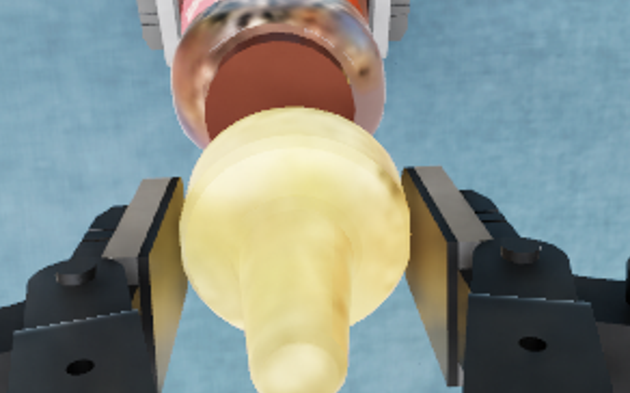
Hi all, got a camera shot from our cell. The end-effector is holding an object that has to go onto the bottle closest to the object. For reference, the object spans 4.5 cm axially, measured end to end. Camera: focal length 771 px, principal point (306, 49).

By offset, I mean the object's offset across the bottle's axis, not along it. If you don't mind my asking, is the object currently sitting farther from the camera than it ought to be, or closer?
farther
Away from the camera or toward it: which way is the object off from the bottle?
away
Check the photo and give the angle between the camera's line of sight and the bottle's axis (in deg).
21
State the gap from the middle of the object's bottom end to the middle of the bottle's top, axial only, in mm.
40.3
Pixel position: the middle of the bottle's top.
(279, 114)
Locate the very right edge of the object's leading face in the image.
(402, 199)
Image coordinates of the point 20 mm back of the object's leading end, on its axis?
(296, 263)
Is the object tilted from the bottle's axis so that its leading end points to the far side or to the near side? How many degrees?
1° to the near side
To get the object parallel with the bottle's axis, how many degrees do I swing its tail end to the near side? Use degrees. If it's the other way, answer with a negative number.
1
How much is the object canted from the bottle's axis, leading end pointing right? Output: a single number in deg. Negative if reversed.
1
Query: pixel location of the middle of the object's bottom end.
(294, 205)
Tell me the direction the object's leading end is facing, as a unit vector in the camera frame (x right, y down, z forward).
[-0.03, -0.29, 0.96]
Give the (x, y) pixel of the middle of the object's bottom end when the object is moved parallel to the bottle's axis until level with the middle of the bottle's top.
(288, 128)
